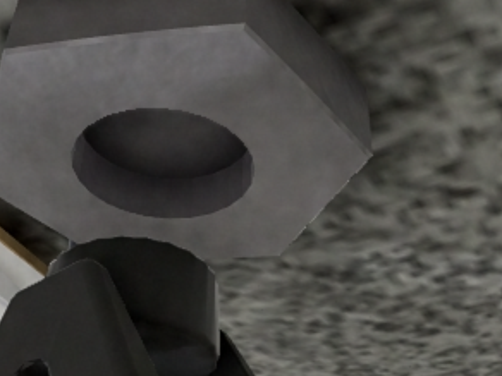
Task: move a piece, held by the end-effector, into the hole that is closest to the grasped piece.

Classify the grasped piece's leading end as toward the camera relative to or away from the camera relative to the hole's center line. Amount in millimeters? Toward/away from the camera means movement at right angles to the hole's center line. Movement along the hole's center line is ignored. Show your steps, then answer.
Leading end at (131, 282), hole at (162, 168)
Gap along the axis ≈ 15.2 mm
Pushed straight in, it lands at (141, 197)
Its miss has a component of 31.2 px away from the camera
Scale that way ≈ 3.9 px/mm
Offset = 31.2 / 3.9 = 8.0 mm
=> Away, 8.0 mm

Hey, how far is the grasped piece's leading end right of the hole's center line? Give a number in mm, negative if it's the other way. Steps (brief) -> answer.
Leading end at (131, 282), hole at (162, 168)
Gap along the axis ≈ 15.2 mm
Pushed straight in, it lands at (141, 197)
Its miss has a component of 18.3 px left
Scale that way ≈ 6.64 px/mm
Offset = 18.3 / 6.64 = 2.8 mm
=> -2.8

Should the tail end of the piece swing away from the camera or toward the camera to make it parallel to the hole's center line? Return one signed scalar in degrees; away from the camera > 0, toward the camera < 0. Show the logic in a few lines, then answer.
If it were straight, the piece would be seen about 61° from end-on
It's seen about 58° from end-on
Its tail end leans 61 - 58 = 3° toward the camera, so its leading end points away from the camera
=> 3

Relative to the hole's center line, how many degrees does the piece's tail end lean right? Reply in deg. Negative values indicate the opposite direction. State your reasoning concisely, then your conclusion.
Leading end at (131, 282)
10 mm back along its center line: (128, 343)
If it were straight, that would be at (125, 344)
The difference has a component of 3.3 px right
At about 7.18 px/mm, that's 3.3 / 7.18 = 0.5 mm
Its tail end leans asin(0.5 / 10) = 3° that way, so its leading end points left
=> 3
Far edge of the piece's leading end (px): (128, 324)
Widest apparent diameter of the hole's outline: 185 px
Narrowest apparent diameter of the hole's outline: 109 px
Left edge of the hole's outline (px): (70, 159)
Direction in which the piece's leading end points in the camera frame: [0.02, -0.87, 0.48]
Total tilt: 4 degrees
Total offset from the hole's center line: 8.5 mm
